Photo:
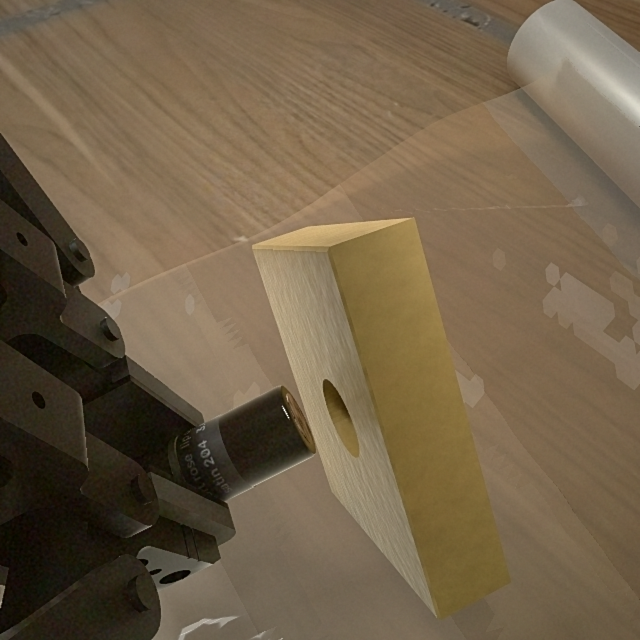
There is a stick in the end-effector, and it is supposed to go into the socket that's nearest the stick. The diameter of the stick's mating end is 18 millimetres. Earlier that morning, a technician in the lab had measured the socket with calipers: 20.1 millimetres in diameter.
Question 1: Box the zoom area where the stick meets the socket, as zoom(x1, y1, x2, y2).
zoom(130, 220, 450, 540)
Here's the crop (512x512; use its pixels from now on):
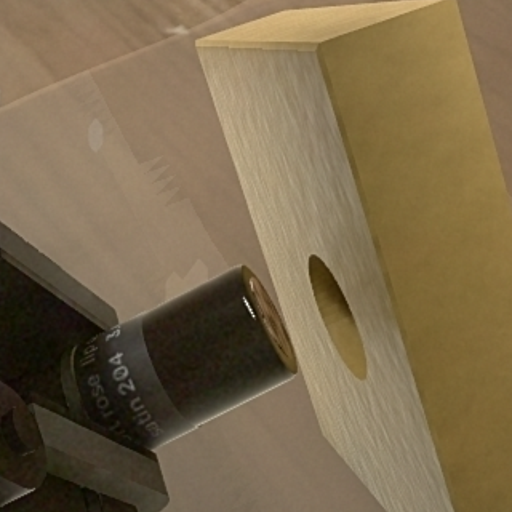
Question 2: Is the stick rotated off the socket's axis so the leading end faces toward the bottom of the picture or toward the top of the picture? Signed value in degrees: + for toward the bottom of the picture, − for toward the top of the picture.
-4
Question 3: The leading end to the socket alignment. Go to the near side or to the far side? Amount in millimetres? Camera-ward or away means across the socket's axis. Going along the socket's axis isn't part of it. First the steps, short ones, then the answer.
Leading end at [272, 317], socket at [336, 317]
Gap along the axis ≈ 9.6 mm
Pushed straight in, it lands at [332, 292]
Its miss has a component of 5.8 px to the near side
Scale that way ≈ 1.52 px/mm
Offset = 5.8 / 1.52 = 3.8 mm
=> Far side, 3.8 mm
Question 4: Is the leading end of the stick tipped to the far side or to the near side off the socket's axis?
Near side
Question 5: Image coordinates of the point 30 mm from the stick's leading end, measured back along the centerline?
[91, 409]
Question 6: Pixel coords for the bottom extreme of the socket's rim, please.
[362, 380]
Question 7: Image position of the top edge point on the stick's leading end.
[245, 261]
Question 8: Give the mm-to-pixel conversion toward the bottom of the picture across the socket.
6.7
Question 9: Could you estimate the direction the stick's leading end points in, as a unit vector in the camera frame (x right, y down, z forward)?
[0.89, -0.46, -0.06]
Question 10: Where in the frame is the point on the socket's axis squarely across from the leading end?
[277, 341]
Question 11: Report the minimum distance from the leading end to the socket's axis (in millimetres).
5.2 mm
